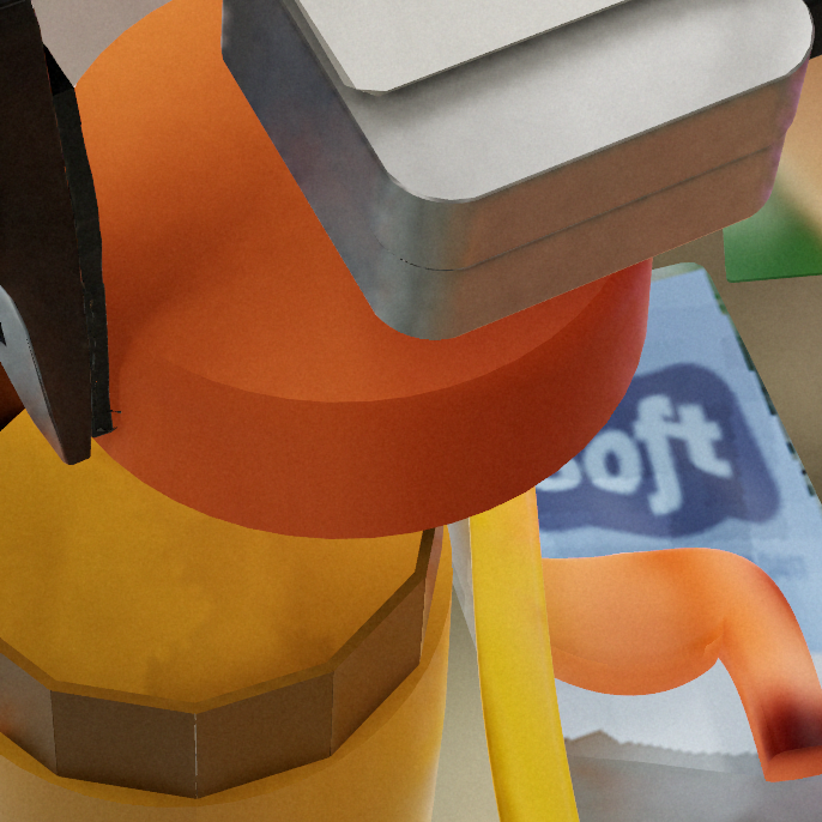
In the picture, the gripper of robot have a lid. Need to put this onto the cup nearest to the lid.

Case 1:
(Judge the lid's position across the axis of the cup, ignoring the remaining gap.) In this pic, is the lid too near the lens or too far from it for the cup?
Too far
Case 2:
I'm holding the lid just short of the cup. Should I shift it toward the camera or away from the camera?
I should shift it toward the camera.
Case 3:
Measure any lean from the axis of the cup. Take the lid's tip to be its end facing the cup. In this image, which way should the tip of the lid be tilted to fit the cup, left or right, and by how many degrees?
Left, 2 degrees
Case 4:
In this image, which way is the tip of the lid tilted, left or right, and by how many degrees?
Right, 2 degrees
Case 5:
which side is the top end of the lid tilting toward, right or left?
left
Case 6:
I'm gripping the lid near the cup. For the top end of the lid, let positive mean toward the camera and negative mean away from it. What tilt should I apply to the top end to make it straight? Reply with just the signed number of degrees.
5
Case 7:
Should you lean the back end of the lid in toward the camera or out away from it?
toward
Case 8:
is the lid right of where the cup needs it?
yes
